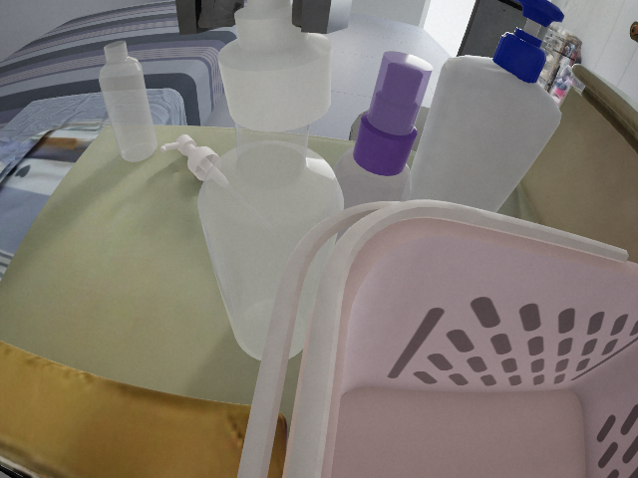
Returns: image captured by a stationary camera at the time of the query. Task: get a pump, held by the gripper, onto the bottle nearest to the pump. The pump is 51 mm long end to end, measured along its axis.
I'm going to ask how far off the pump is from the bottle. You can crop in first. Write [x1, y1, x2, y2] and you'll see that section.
[110, 0, 410, 300]
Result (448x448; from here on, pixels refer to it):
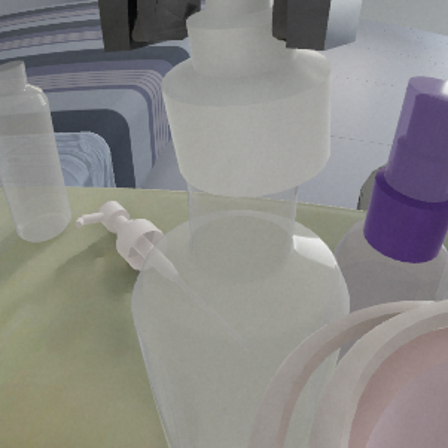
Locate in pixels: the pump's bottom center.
(254, 154)
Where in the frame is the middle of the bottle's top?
(241, 243)
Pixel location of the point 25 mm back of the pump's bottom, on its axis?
(244, 8)
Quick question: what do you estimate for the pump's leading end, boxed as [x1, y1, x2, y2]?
[179, 120, 329, 197]
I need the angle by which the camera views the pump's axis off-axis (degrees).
59.4°
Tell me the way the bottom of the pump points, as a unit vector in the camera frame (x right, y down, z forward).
[-0.01, 0.56, 0.83]
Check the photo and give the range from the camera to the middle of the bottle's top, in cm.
8.9 cm
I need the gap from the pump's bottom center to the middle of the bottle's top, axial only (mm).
18 mm
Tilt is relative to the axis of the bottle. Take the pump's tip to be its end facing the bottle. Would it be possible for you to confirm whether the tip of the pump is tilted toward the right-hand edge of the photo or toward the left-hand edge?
It is tilted toward the right-hand edge.
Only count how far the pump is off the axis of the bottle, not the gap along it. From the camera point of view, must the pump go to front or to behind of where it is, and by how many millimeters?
To front, 1 mm
